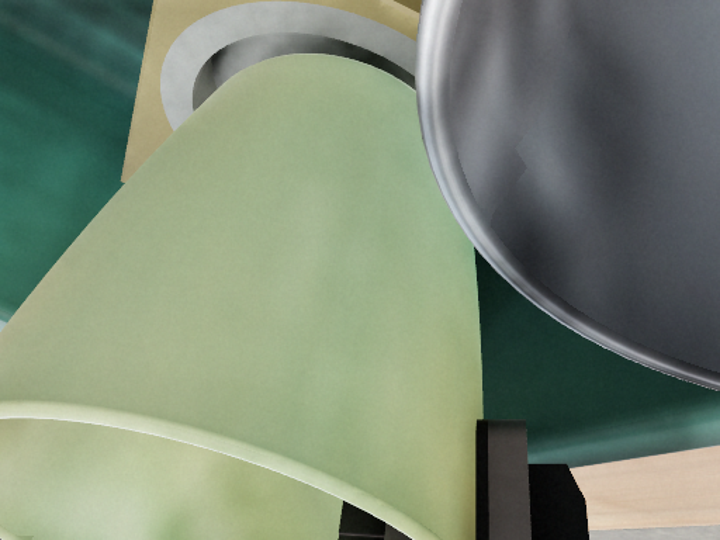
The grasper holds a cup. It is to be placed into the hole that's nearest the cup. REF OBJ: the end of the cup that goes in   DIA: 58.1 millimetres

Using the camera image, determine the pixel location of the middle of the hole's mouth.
(326, 142)
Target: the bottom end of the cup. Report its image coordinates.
(334, 158)
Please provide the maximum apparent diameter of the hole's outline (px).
284
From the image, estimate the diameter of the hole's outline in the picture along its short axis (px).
174
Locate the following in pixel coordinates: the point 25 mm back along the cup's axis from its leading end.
(303, 250)
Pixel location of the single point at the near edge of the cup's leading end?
(369, 60)
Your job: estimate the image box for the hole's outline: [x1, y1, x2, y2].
[192, 33, 465, 224]
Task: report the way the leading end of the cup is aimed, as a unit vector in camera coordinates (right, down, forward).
[0.21, -0.76, 0.61]
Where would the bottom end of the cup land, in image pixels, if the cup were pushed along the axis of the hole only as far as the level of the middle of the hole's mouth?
(341, 138)
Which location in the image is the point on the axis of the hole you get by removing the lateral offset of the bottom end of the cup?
(319, 162)
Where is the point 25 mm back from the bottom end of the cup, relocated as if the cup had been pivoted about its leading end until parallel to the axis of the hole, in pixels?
(300, 260)
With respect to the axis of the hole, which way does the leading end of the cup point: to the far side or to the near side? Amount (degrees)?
8° to the far side
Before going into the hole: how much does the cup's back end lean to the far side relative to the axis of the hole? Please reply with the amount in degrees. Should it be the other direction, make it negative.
-8
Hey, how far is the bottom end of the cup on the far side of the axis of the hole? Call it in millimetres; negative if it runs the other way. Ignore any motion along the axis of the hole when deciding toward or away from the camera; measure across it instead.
-3
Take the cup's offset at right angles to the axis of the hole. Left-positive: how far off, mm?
-3 mm
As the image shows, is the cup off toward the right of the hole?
Yes
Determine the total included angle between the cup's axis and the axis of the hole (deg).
8
